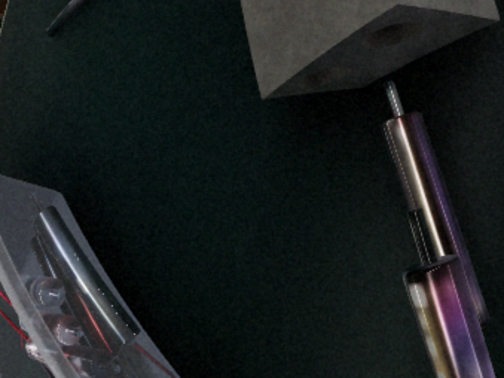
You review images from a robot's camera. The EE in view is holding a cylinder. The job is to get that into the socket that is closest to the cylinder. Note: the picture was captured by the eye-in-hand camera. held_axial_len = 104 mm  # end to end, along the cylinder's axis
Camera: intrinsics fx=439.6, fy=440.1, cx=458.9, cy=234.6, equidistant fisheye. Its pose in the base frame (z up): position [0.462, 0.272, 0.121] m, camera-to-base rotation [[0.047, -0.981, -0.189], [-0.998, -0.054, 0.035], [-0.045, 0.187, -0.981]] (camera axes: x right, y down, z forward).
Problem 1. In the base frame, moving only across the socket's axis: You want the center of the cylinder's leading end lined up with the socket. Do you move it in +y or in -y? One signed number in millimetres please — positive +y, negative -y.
-4.3
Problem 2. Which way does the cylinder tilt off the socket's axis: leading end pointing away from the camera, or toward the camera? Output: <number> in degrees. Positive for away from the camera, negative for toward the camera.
4
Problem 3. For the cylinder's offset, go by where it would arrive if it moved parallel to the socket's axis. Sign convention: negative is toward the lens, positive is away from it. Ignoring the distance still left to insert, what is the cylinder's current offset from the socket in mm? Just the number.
-3.7
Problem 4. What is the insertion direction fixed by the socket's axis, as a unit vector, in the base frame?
[0.95, 0.32, 0.00]
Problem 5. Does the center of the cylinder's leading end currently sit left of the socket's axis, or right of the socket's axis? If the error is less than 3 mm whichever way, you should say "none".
left
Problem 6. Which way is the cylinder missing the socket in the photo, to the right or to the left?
It's missing it to the left.
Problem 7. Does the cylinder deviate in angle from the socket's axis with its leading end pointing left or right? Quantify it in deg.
0°
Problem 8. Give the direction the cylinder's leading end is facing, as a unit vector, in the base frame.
[0.94, 0.33, -0.07]
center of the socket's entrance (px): [392, 35]
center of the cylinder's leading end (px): [414, 209]
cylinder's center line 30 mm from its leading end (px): [460, 358]
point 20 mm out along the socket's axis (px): [420, 131]
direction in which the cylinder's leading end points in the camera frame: [-0.28, -0.95, -0.10]
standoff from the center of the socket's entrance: 33.6 mm
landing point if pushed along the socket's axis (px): [365, 37]
